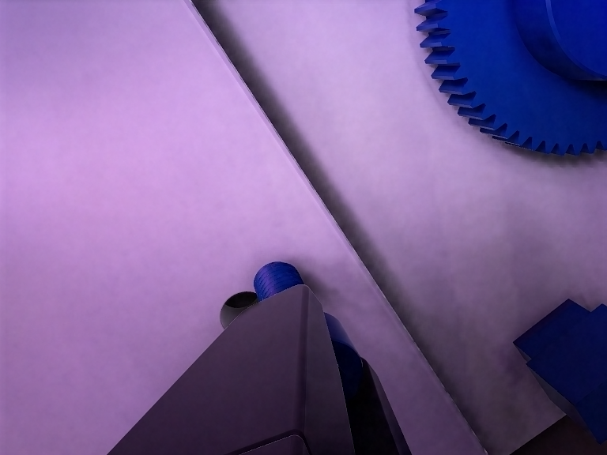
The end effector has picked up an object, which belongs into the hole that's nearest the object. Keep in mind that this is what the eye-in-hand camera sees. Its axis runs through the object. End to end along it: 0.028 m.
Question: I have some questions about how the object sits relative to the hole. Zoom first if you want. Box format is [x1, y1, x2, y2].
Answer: [180, 190, 370, 380]
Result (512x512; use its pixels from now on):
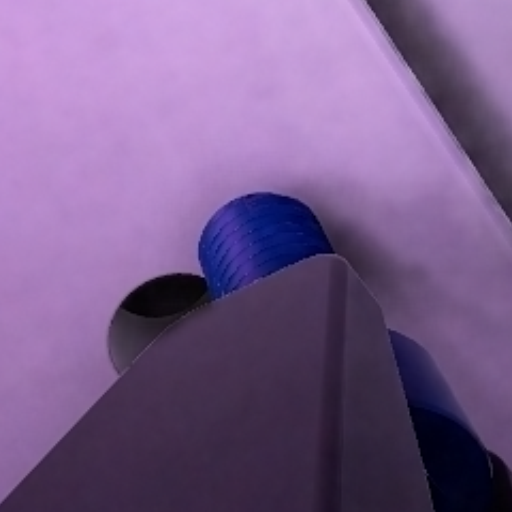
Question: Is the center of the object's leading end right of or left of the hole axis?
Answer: Right
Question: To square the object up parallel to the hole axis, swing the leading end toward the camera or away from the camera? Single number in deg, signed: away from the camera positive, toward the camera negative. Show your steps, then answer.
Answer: If it were straight, the object would be seen about 23° from end-on
It's seen about 30° from end-on
Its rear end leans 30 - 23 = 7° away from the camera, so its leading end points toward the camera
=> +7
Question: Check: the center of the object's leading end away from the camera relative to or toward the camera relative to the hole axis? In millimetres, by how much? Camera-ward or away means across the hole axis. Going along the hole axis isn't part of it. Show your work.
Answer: Leading end at (260, 244), hole at (177, 338)
Gap along the axis ≈ 2.3 mm
Pushed straight in, it lands at (254, 232)
Its miss has a component of 74.0 px toward the camera
Scale that way ≈ 13.84 px/mm
Offset = 74.0 / 13.84 = 5.3 mm
=> 5.3 mm toward
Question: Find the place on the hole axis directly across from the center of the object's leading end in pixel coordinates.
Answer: (181, 352)
